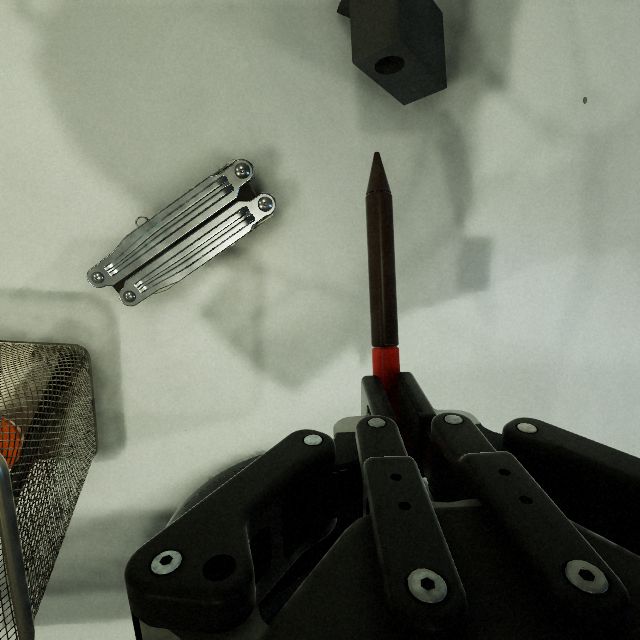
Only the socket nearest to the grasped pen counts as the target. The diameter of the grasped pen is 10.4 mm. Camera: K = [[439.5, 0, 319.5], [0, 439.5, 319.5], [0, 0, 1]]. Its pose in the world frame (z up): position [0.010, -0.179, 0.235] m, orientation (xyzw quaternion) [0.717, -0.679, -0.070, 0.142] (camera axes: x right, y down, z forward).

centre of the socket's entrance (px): [389, 65]
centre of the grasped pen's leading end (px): [376, 152]
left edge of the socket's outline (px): [374, 67]
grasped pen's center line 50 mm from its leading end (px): [382, 282]
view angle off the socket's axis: 58.2°
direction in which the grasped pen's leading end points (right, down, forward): [-0.04, -1.00, 0.02]
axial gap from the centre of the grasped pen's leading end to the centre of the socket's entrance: 33.9 mm
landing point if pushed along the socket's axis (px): [372, 66]
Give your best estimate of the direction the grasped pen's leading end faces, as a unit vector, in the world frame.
[0.94, 0.07, -0.32]
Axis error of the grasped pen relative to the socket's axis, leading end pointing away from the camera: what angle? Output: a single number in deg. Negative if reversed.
-1.1
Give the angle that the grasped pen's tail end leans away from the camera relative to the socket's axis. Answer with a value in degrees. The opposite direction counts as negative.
1.1
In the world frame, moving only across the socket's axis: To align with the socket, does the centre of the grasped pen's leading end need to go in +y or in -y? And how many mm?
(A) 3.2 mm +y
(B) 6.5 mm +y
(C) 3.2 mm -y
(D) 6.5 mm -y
D
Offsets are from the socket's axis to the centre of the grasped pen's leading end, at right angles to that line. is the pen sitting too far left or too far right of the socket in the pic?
too far left
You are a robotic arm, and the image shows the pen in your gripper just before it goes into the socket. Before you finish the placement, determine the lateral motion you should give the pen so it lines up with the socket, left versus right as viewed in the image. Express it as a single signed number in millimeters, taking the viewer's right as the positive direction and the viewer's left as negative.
+6.6 mm
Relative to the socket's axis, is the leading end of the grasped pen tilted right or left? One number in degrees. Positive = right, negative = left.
0.5
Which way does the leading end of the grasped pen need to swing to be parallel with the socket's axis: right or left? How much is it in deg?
left, 0.5°
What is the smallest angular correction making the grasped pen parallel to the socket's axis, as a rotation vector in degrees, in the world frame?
[0, 1, 0]
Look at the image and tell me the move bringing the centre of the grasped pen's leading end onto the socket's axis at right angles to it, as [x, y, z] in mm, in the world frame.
[0.9, -6.5, 0.8]
